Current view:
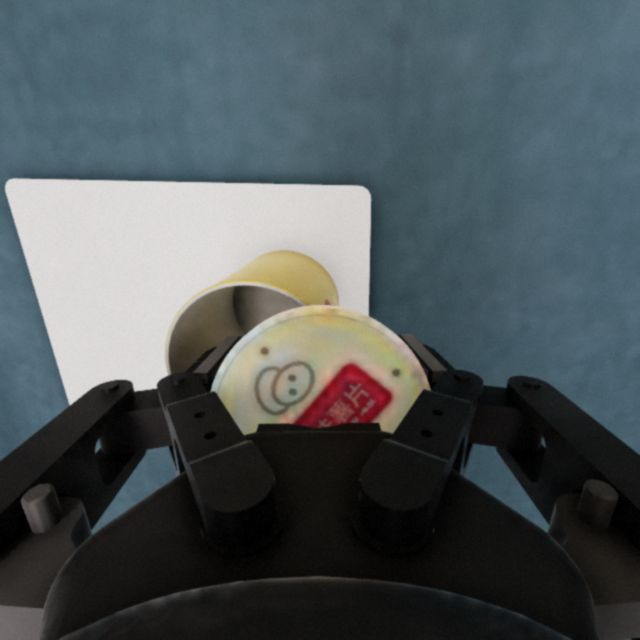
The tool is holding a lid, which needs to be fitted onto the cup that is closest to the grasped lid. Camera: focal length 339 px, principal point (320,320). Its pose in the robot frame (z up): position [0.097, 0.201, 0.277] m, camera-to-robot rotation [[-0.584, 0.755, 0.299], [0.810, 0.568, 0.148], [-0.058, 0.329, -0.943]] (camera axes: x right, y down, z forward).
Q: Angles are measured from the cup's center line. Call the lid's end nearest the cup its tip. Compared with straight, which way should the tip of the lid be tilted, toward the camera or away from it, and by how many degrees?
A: Toward the camera, 13°
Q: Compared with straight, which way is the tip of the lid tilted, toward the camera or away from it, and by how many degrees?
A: Away from the camera, 13°
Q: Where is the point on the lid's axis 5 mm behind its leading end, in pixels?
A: (320,415)
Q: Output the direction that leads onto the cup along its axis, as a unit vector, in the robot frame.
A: [0.00, 0.00, -1.00]
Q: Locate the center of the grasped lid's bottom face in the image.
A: (320,409)
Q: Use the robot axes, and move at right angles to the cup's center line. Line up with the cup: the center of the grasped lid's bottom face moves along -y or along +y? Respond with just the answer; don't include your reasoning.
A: -y
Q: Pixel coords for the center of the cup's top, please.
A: (251,367)
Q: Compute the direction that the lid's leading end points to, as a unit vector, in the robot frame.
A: [0.21, 0.06, -0.98]
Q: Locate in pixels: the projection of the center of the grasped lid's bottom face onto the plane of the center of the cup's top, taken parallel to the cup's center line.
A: (322,386)
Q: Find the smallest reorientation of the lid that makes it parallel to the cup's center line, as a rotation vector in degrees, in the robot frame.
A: [-4, 12, 0]
